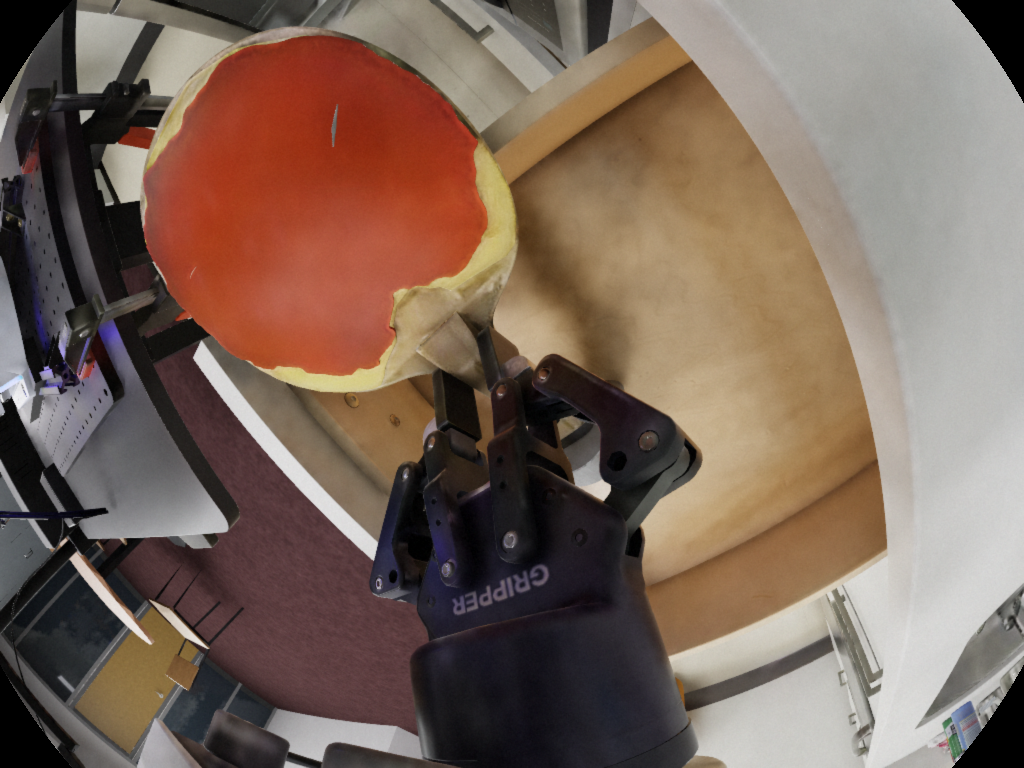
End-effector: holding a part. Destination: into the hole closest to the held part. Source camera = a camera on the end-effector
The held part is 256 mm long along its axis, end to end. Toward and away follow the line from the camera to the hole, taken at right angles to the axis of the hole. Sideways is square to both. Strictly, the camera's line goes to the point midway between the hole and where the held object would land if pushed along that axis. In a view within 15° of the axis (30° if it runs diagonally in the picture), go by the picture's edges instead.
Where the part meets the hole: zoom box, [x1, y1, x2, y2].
[410, 230, 680, 500]
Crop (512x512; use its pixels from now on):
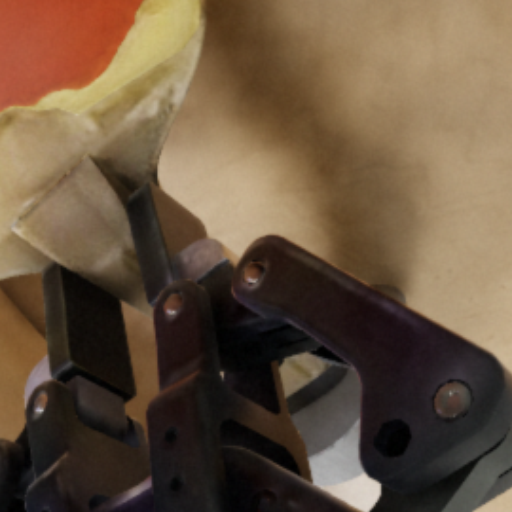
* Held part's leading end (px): x=295, y=359
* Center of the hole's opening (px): x=297, y=369
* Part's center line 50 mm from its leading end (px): x=193, y=283
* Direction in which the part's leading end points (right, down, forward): [0.65, 0.48, 0.60]
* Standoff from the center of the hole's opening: 2 mm
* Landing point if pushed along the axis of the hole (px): x=298, y=361
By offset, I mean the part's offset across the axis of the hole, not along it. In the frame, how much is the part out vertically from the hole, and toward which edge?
2 mm, toward the top edge
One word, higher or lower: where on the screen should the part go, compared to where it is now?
lower
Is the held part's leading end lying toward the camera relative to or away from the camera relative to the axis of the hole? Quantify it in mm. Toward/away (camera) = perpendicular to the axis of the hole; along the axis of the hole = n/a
Away, 2 mm
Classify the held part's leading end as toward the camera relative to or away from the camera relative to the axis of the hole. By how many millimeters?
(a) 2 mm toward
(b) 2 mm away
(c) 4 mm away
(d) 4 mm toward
b
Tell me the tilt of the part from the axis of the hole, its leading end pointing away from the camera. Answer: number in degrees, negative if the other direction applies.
-1
